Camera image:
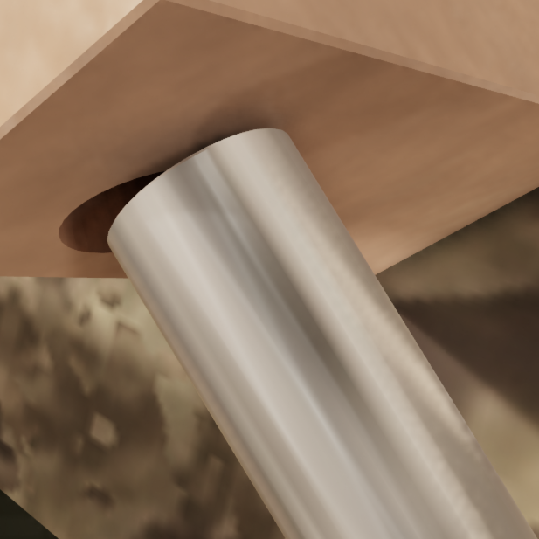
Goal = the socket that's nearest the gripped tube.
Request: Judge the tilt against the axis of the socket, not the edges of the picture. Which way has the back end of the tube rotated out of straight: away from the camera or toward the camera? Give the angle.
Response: Away from the camera, 3°

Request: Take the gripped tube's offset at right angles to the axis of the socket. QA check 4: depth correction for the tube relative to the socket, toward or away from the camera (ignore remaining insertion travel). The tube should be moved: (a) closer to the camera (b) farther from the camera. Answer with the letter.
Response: b

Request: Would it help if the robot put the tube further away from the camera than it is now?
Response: Yes

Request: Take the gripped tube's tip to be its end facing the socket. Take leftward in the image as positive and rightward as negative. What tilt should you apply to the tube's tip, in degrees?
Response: -14°

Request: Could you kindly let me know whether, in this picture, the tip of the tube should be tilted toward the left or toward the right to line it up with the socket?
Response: The tip should be tilted toward the right.

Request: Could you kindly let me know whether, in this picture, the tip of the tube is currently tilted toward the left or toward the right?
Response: The tip is tilted toward the left.

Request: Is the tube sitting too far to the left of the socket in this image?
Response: No
